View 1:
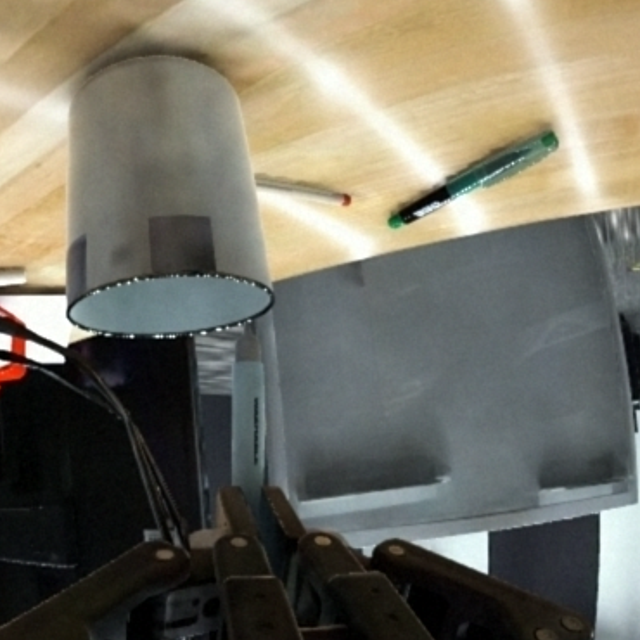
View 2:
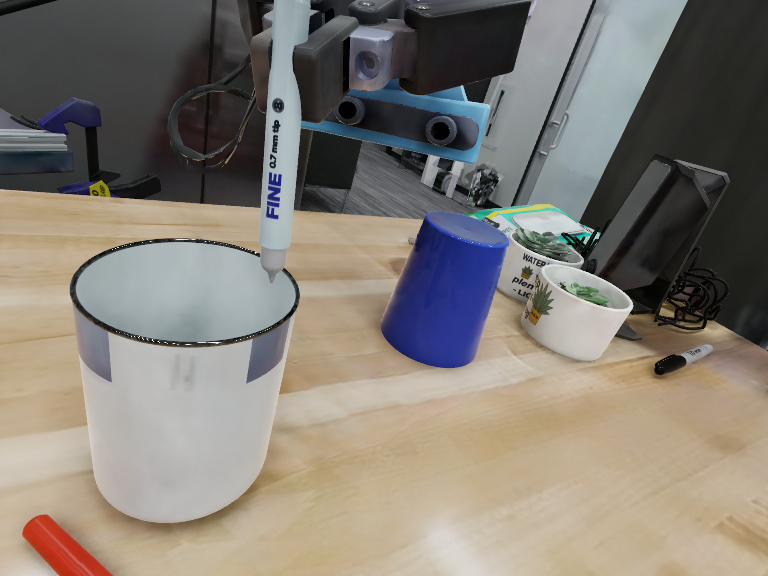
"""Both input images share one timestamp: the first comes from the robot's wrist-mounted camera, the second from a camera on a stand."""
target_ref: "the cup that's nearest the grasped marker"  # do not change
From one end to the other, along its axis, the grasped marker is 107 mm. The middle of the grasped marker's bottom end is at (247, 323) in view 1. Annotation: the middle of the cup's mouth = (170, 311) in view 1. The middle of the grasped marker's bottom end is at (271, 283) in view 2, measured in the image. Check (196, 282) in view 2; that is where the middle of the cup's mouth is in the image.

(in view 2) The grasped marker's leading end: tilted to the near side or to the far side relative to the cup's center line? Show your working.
Leading end at (271, 283)
50 mm back along its center line: (282, 136)
If it were straight, that would be at (292, 140)
The difference has a component of 2.8 px to the far side
At about 0.71 px/mm, that's 2.8 / 0.71 = 3.9 mm
Its tail end leans asin(3.9 / 50) = 4° that way, so its leading end points to the near side
Final answer: near side

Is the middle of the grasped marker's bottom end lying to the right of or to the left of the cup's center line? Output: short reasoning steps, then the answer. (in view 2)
Leading end at (271, 283), cup at (196, 282)
Gap along the axis ≈ 6.7 mm
Pushed straight in, it lands at (269, 299)
Its miss has a component of 73.8 px right
Scale that way ≈ 2.94 px/mm
Offset = 73.8 / 2.94 = 25.1 mm
Final answer: right

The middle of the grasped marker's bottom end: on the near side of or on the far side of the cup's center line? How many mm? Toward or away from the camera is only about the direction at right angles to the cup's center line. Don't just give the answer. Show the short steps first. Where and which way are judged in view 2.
View 2: leading end at (271, 283), cup at (196, 282)
View 1: leading end at (247, 323), cup at (170, 311)
Let g be the gap along the axis, d the offset away from view 2's camera, and s the offset to the right in view 2
s ≈ 25.1 mm
In view 2 it looks 1.1 mm out along the axis: 0.87 g + 0.5 d - 0.04 s = 1.1
In view 1 it looks 5.4 mm out along the axis: 0.96 g - 0.26 d - 0.12 s = 5.4
Solving: g = 6.7 mm, d = -7.5 mm
Final answer: near side, 7.5 mm

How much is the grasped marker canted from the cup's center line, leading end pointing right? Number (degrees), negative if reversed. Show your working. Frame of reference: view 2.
Leading end at (271, 283)
50 mm back along its center line: (282, 136)
If it were straight, that would be at (292, 140)
The difference has a component of 9.8 px left
At about 3.39 px/mm, that's 9.8 / 3.39 = 2.9 mm
Its tail end leans asin(2.9 / 50) = 3° that way, so its leading end points right
Final answer: +3
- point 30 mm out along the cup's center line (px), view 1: (176, 396)
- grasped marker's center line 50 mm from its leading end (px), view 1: (247, 470)
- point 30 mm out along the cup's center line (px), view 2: (201, 202)
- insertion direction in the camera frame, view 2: [-0.25, 0.86, 0.45]
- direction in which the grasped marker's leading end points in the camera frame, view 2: [-0.17, 0.90, 0.40]
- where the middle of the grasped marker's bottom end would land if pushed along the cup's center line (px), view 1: (245, 304)

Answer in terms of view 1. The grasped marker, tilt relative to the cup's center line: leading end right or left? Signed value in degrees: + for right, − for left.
+5

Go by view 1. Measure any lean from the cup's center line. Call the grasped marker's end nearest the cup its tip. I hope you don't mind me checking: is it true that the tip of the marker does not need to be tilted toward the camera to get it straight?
No
